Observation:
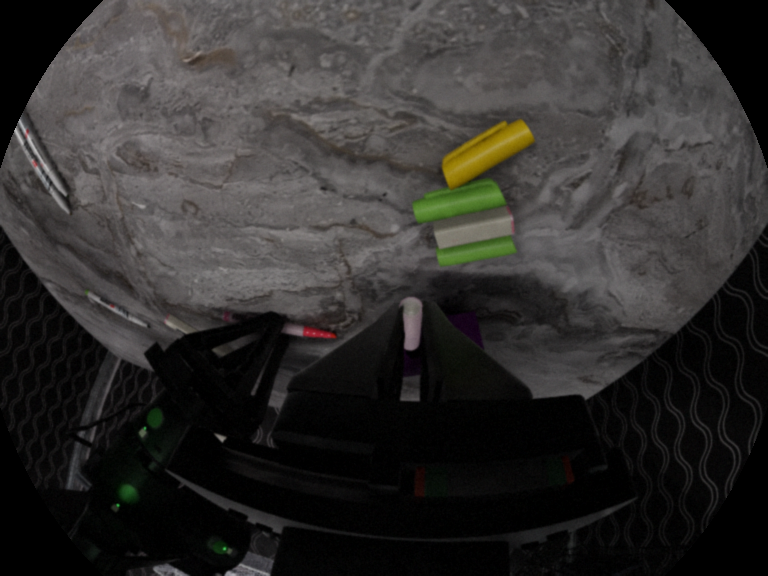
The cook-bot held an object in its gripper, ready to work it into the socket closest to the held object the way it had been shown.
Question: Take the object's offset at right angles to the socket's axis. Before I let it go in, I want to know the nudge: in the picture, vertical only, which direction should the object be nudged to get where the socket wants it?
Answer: Down
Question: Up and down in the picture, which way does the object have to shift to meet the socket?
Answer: Down
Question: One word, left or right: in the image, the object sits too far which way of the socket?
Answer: left
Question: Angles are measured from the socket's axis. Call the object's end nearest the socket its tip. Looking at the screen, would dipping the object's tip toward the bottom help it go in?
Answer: No
